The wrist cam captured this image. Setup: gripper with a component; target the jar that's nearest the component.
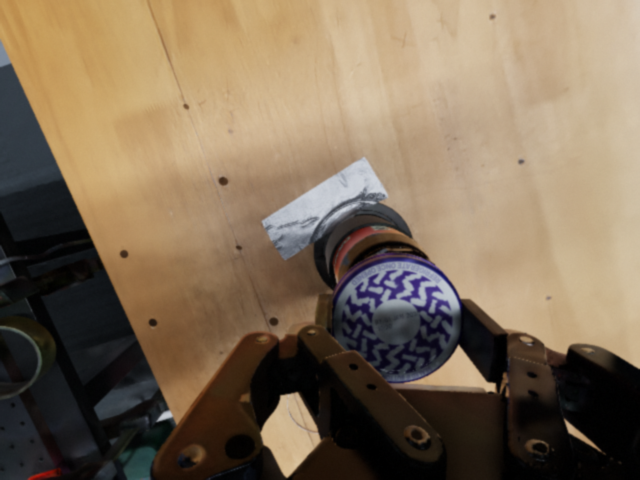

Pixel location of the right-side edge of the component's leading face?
[458, 316]
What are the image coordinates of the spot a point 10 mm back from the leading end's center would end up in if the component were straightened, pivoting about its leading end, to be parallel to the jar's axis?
[397, 324]
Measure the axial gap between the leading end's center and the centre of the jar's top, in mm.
33.8
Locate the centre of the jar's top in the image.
[397, 296]
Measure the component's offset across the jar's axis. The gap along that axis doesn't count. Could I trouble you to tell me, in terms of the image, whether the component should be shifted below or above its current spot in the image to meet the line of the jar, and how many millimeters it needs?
Below, 2.2 mm
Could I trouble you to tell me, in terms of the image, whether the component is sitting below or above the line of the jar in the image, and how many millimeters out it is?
Above, 2.2 mm
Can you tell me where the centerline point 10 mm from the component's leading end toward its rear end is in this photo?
[396, 323]
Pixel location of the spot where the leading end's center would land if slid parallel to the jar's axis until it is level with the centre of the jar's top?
[379, 293]
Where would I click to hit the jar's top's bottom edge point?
[395, 341]
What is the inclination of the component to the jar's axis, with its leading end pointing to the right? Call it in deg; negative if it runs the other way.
4
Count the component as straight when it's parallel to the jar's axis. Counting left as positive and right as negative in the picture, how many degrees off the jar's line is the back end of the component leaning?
4°
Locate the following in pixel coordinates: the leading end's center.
[392, 315]
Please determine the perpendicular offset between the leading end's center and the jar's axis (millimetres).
11.6
